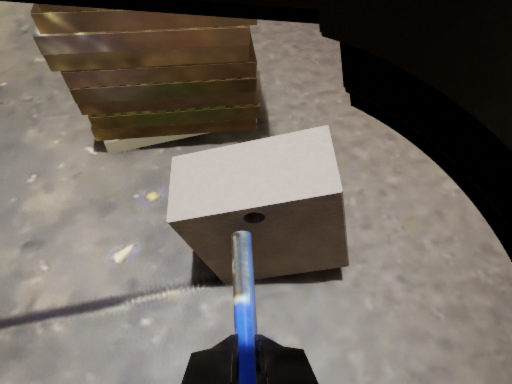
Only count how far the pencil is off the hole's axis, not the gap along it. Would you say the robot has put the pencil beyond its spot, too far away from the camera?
Yes
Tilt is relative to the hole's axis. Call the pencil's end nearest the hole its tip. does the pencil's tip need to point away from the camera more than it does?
yes
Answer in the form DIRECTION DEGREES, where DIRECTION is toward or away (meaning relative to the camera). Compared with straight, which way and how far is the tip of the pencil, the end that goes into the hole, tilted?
toward 3.1
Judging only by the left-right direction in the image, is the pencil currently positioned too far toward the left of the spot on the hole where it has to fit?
Yes
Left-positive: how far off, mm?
5.7 mm
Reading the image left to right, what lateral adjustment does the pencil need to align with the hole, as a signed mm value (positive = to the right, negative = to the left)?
+5.7 mm
